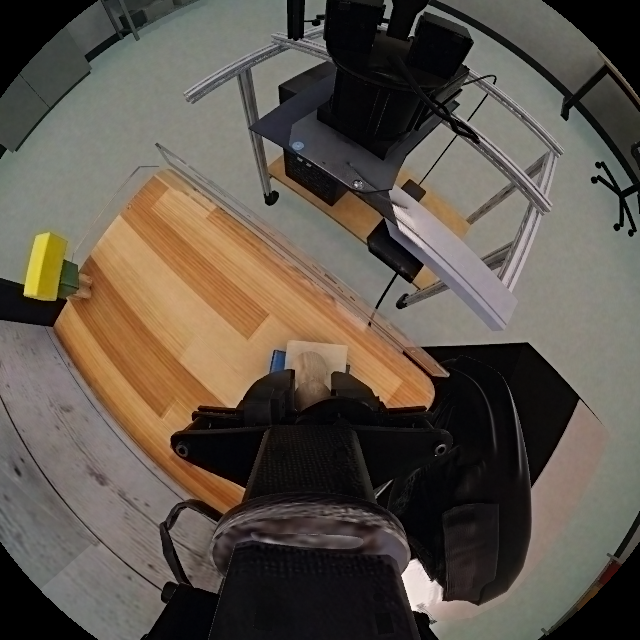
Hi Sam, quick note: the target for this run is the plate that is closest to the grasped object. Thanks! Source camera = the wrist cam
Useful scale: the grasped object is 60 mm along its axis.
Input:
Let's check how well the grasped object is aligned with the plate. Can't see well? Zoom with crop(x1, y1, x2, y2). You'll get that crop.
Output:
crop(260, 290, 400, 430)
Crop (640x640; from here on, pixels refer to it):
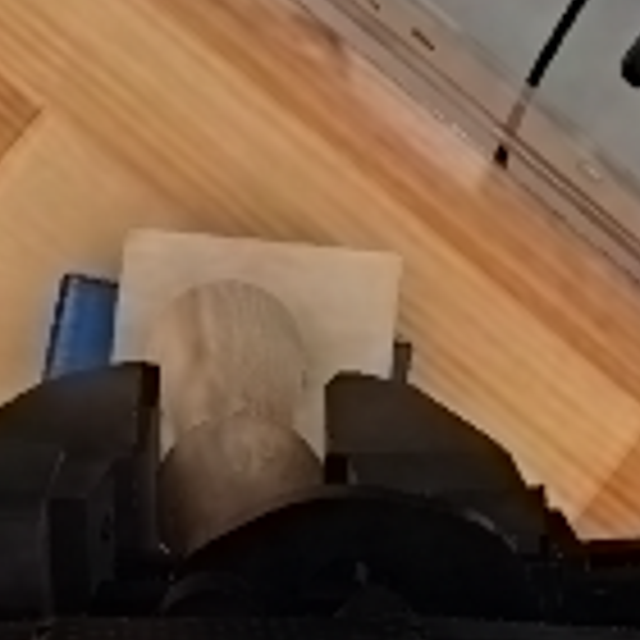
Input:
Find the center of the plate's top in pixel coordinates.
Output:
(251, 373)
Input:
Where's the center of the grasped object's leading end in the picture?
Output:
(225, 355)
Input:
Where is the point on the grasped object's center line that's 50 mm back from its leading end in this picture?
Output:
(241, 501)
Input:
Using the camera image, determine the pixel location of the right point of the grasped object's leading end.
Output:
(305, 354)
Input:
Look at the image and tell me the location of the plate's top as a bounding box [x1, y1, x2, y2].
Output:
[97, 223, 404, 516]
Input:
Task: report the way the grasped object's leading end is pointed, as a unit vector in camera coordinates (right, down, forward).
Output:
[-0.07, -0.16, 0.99]
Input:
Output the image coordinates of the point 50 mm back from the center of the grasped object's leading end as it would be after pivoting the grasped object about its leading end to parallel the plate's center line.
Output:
(234, 388)
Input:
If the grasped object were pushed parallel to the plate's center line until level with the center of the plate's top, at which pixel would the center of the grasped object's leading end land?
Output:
(224, 349)
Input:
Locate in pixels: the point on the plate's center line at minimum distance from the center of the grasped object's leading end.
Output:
(254, 380)
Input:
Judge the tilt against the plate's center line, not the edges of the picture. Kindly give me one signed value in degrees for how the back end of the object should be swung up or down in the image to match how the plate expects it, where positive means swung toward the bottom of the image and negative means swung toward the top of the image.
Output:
-14.9°
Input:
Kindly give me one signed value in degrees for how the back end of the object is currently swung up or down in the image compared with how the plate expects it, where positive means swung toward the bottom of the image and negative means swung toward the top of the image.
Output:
+14.9°
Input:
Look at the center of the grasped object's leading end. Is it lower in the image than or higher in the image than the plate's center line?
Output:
Higher
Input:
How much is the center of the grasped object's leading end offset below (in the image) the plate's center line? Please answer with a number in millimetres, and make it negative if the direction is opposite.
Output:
-3.8
